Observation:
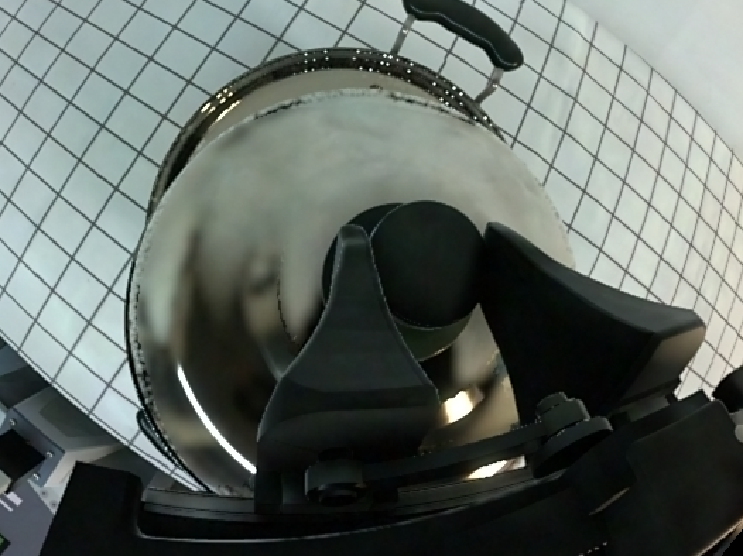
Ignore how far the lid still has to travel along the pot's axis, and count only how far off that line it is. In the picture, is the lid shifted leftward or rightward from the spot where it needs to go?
It's shifted rightward.
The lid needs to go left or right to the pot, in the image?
Left
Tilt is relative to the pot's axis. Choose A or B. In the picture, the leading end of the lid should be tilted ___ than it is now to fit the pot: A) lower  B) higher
B
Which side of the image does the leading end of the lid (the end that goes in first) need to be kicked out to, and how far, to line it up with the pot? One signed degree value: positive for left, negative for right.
-4°
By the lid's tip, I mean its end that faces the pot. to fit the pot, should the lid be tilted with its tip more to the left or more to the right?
right
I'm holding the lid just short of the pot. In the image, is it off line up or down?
down
